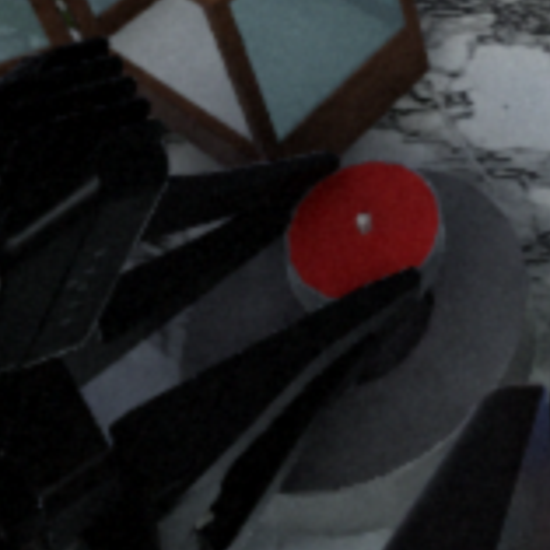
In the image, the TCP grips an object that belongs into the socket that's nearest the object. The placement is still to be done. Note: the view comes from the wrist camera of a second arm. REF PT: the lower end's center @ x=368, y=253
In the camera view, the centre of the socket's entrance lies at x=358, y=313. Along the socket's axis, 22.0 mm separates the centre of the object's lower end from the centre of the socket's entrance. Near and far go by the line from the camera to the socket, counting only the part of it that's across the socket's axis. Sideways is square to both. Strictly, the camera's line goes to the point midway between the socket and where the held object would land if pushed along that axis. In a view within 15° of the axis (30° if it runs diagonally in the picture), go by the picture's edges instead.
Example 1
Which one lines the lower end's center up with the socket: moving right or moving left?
left
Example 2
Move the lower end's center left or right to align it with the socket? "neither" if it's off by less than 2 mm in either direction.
left
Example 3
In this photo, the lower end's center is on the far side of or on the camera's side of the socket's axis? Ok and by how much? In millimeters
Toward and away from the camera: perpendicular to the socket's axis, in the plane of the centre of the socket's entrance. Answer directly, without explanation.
far side, 1.1 mm
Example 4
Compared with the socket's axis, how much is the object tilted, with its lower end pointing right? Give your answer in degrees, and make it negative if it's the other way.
-4
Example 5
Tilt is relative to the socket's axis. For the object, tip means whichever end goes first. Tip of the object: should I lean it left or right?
Right.
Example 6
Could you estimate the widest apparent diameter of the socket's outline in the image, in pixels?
169 px
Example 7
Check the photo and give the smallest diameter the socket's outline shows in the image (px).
127 px
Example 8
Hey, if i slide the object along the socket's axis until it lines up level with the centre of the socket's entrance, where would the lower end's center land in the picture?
x=382, y=297
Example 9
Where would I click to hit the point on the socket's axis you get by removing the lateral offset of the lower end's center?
x=343, y=269
